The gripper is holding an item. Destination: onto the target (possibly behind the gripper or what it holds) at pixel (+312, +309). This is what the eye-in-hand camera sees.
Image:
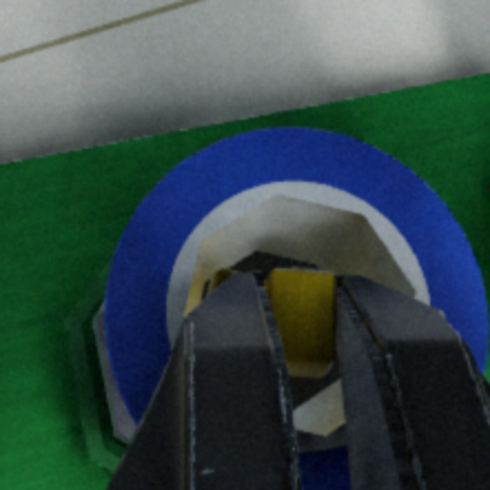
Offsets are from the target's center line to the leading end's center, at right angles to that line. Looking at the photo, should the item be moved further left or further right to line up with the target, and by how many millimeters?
Further right, 3.7 mm

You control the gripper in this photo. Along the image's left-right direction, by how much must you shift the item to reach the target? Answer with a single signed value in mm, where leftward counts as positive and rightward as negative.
-3.7 mm

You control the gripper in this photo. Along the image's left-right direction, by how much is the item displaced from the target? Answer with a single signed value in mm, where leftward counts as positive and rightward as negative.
+3.7 mm

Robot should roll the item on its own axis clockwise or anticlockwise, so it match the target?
clockwise

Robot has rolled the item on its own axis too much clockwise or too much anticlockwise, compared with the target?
anticlockwise

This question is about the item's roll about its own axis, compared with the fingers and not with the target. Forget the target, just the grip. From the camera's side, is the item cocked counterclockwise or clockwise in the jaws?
clockwise

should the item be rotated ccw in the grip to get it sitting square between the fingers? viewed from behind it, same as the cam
yes

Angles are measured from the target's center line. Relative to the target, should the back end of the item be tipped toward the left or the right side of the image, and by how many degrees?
Toward the right side, 6 degrees

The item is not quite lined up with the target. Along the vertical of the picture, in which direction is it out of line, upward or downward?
Downward

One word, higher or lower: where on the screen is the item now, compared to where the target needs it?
lower

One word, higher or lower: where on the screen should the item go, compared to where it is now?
higher

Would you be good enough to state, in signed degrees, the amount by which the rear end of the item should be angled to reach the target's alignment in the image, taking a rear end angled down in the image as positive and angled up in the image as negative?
+9°

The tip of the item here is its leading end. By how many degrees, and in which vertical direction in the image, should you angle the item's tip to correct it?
9° up
